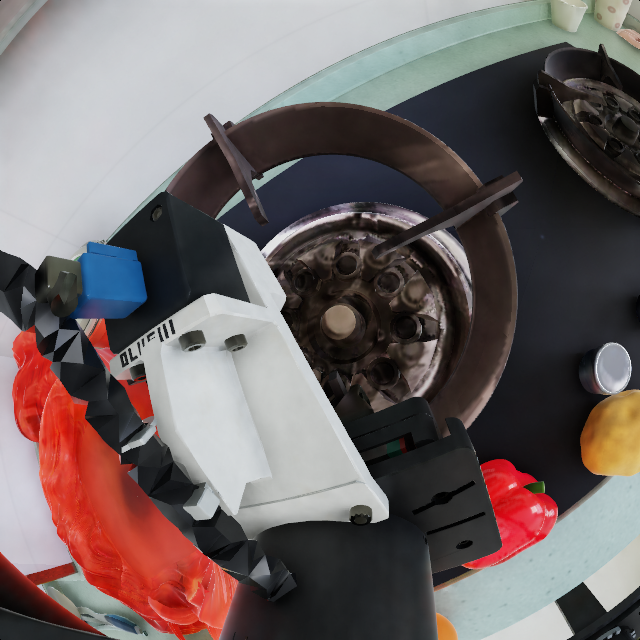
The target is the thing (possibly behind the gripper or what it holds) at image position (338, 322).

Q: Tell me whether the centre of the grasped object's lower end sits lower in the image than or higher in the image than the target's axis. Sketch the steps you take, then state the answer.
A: Leading end at (318, 297), target at (338, 322)
Gap along the axis ≈ 27.5 mm
Pushed straight on, it lands at (329, 308)
Its miss has a component of 15.0 px toward the top of the picture
Scale that way ≈ 1.3 px/mm
Offset = 15.0 / 1.3 = 11.5 mm
Answer: Higher

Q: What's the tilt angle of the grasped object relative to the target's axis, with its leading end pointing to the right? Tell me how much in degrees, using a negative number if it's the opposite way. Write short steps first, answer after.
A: Leading end at (318, 297)
50 mm back along its center line: (292, 294)
If it were straight, that would be at (289, 271)
The difference has a component of 2.2 px to the right
At about 1.77 px/mm, that's 2.2 / 1.77 = 1.2 mm
Its rear end leans asin(1.2 / 50) = 1° that way, so its leading end points to the left
Answer: -1

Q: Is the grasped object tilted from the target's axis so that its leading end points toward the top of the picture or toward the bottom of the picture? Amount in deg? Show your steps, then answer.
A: Leading end at (318, 297)
50 mm back along its center line: (292, 294)
If it were straight, that would be at (289, 271)
The difference has a component of 21.8 px toward the bottom of the picture
At about 1.79 px/mm, that's 21.8 / 1.79 = 12.2 mm
Its rear end leans asin(12.2 / 50) = 14° that way, so its leading end points toward the top of the picture
Answer: Up, 14 degrees

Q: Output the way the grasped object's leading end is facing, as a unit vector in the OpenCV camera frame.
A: [0.27, -0.03, 0.96]

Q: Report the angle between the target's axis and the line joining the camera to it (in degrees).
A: 19 degrees

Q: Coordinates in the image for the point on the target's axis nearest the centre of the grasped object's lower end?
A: (328, 313)
